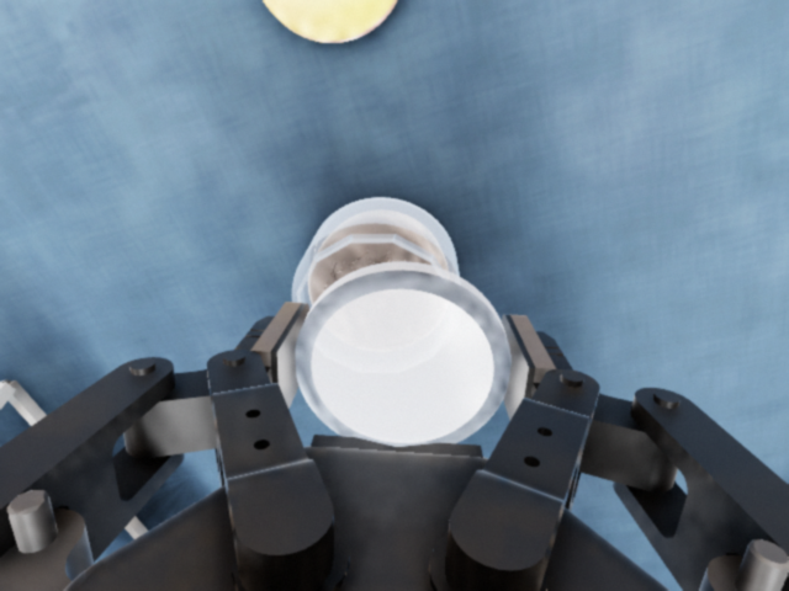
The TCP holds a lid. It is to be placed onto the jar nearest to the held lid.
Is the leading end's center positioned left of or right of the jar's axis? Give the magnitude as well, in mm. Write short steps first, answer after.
Leading end at (402, 358), jar at (375, 311)
Gap along the axis ≈ 26.4 mm
Pushed straight on, it lands at (405, 312)
Its miss has a component of 29.8 px right
Scale that way ≈ 2.91 px/mm
Offset = 29.8 / 2.91 = 10.2 mm
Answer: 10.2 mm right
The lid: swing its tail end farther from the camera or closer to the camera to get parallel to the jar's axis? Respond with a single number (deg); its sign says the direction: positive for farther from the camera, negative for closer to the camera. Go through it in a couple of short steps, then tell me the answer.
If it were straight, the lid would be seen about 36° from end-on
It's seen about 32° from end-on
Its tail end leans 36 - 32 = 4° closer to the camera, so its leading end points farther from the camera
Answer: +4
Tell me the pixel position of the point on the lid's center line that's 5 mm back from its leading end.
(401, 368)
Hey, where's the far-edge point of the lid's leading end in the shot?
(391, 439)
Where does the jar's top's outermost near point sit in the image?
(382, 236)
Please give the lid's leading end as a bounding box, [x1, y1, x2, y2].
[299, 262, 507, 439]
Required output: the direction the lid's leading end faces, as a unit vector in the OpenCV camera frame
[0.05, -0.42, 0.91]
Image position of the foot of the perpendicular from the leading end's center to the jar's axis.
(368, 356)
